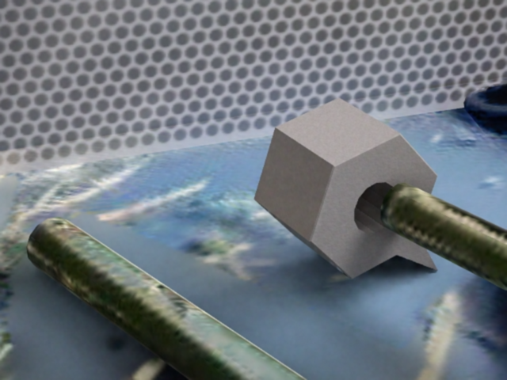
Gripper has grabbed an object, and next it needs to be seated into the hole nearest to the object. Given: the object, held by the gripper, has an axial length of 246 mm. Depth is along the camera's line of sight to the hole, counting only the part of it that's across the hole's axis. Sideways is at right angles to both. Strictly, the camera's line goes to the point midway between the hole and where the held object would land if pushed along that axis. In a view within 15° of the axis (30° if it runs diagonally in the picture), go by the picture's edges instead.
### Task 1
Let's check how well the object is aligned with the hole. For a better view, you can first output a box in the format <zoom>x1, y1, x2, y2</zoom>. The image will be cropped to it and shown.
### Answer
<zoom>297, 120, 507, 330</zoom>
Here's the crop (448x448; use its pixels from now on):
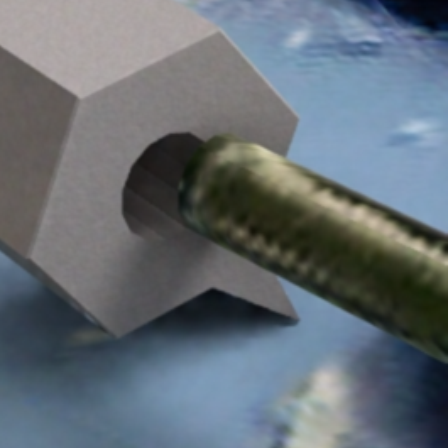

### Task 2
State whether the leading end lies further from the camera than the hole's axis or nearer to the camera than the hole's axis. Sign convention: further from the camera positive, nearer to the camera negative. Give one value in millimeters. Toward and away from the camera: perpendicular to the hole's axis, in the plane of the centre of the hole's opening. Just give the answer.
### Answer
10

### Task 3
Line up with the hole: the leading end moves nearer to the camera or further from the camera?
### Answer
nearer

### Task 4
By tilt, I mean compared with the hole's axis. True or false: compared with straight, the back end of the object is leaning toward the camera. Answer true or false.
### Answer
false

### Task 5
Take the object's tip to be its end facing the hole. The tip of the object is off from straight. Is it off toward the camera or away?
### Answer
toward

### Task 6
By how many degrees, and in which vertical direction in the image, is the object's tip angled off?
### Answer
5° down

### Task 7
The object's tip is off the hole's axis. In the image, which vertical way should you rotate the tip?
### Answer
Up
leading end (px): (214, 183)
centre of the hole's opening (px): (167, 187)
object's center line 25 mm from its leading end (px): (289, 220)
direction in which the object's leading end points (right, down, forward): [-0.60, -0.33, 0.72]
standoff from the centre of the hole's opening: 3 mm
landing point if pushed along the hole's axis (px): (207, 179)
